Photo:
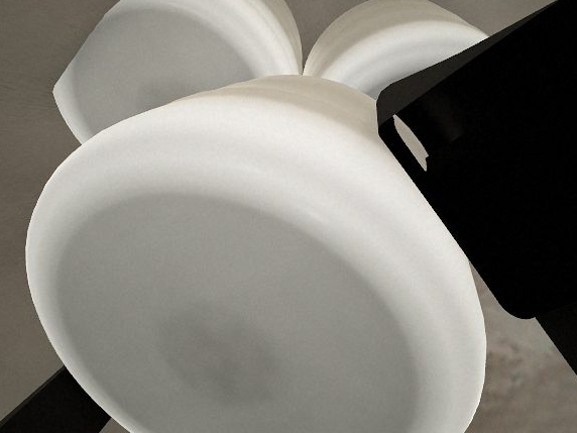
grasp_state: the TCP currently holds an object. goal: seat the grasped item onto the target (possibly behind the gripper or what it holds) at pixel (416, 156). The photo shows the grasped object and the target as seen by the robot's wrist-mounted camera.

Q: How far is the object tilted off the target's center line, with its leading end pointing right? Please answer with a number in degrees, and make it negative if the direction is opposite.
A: 8
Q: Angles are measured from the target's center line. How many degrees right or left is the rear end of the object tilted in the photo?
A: 8° left.
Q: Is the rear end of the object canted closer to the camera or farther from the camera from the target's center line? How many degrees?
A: 17 degrees closer
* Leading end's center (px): [293, 222]
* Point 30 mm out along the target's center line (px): [467, 258]
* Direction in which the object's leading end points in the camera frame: [0.24, -0.39, 0.89]
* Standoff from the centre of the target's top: 19 mm
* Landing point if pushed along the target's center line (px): [295, 167]
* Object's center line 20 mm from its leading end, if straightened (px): [290, 318]
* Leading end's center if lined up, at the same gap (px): [443, 210]
